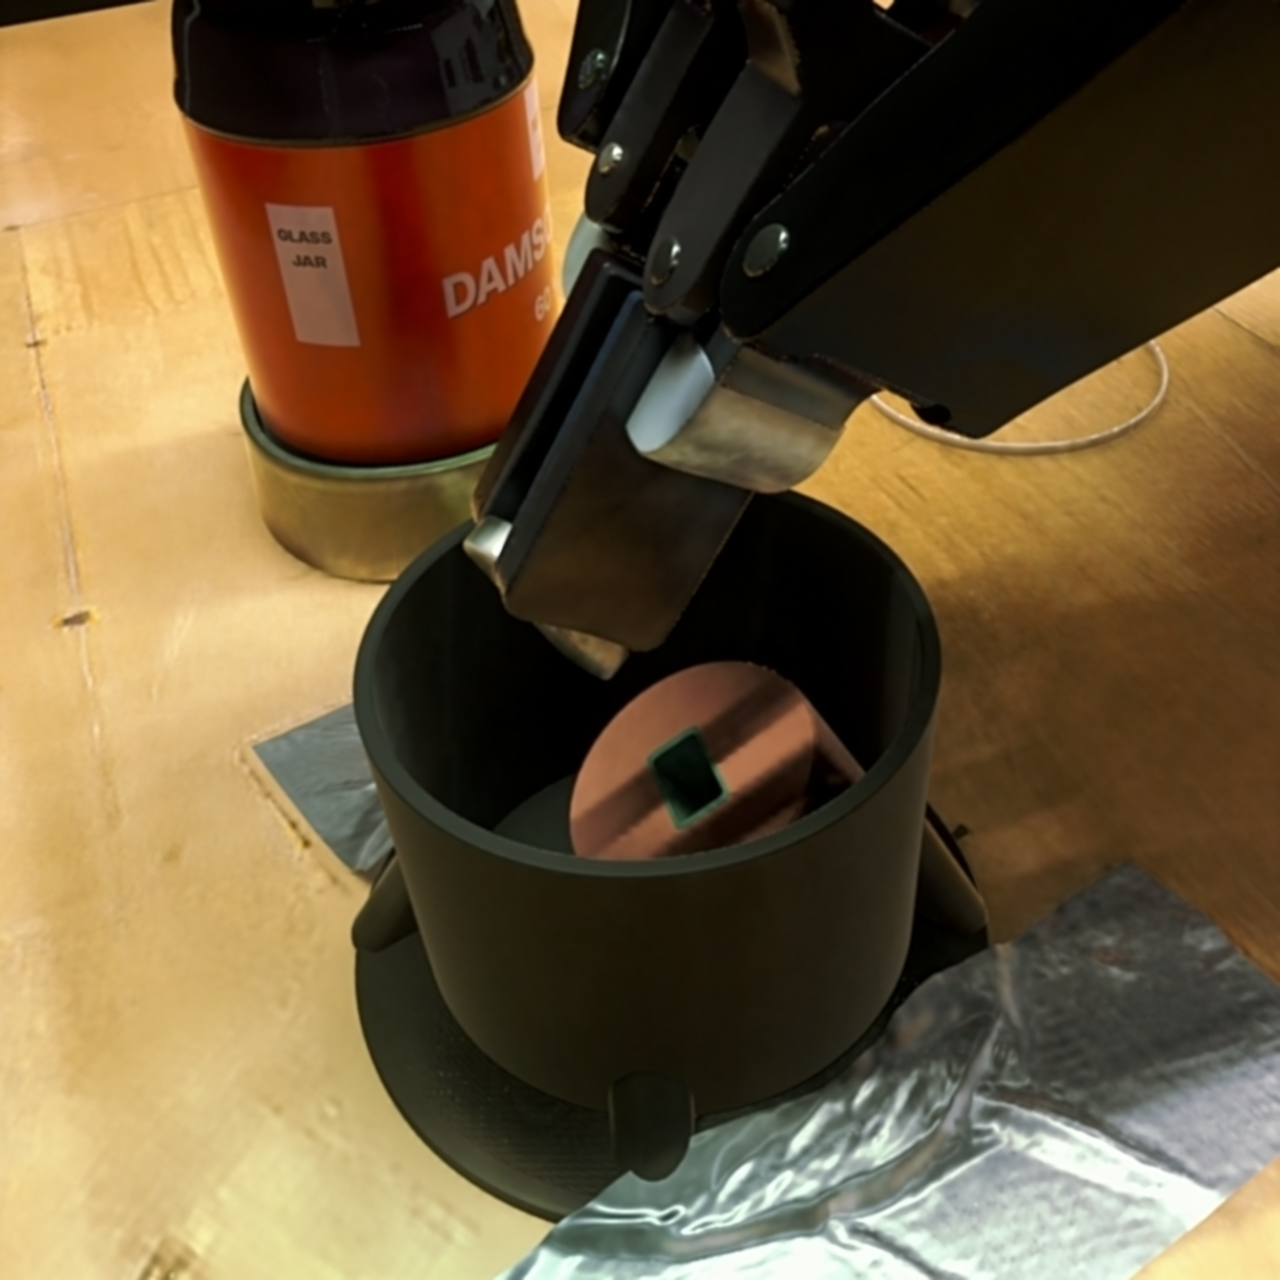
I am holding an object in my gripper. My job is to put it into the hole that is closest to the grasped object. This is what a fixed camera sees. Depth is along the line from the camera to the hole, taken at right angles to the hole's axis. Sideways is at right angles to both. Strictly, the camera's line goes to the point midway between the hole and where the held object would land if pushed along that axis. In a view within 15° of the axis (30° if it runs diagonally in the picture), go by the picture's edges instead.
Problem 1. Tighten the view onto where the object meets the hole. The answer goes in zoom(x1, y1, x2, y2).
zoom(470, 410, 1040, 980)
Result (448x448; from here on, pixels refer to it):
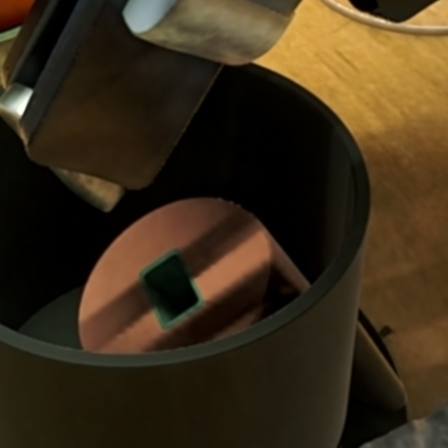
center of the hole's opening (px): (170, 288)
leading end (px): (105, 197)
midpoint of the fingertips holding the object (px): (69, 134)
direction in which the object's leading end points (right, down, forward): [0.50, 0.58, 0.64]
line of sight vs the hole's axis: 44 deg
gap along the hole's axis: 34 mm
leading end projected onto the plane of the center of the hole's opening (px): (204, 301)
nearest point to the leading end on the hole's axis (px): (71, 185)
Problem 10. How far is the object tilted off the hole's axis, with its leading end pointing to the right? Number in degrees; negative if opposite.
0
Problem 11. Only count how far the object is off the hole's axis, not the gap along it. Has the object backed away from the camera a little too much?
No
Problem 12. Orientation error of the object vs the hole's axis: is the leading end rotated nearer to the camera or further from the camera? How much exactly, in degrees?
0 deg
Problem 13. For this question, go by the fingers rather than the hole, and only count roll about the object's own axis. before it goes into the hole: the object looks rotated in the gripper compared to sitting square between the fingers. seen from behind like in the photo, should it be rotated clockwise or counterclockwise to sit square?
clockwise
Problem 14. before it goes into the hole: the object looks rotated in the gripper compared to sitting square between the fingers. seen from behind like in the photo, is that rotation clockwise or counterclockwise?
counterclockwise
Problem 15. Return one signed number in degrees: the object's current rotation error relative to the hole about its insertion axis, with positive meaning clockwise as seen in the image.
-25
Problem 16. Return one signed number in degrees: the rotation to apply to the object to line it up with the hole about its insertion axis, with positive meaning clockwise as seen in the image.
25
